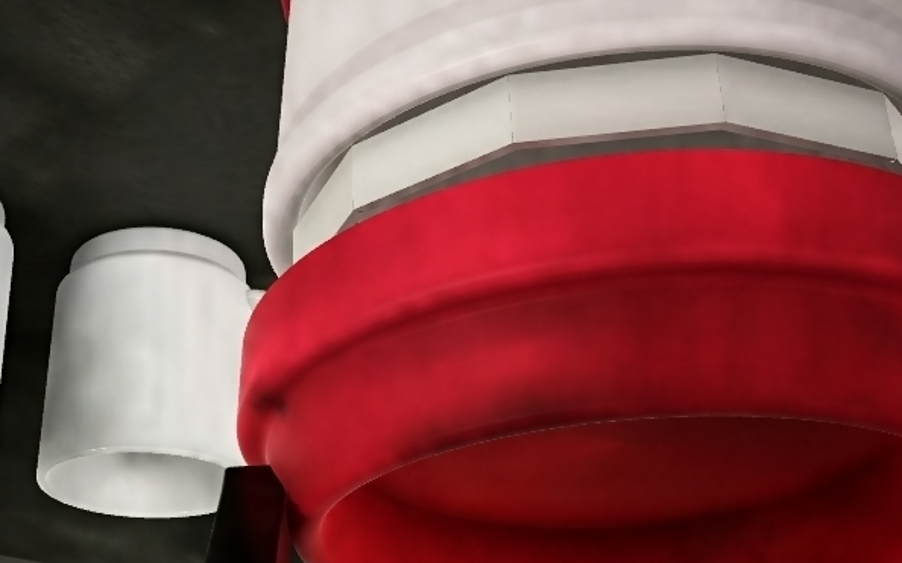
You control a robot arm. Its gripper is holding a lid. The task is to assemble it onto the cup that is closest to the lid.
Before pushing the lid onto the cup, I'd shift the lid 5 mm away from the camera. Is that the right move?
Yes. It's already straight, so go ahead.
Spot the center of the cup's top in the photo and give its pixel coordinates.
[613, 301]
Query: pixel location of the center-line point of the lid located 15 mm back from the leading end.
[627, 473]
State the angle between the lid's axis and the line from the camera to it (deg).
65
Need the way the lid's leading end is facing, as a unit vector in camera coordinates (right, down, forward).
[0.00, -0.89, 0.46]
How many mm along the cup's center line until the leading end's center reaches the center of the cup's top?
10 mm
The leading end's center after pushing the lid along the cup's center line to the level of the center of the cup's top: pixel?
[606, 285]
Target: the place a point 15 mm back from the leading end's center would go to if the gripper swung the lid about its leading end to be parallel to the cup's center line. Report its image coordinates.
[626, 474]
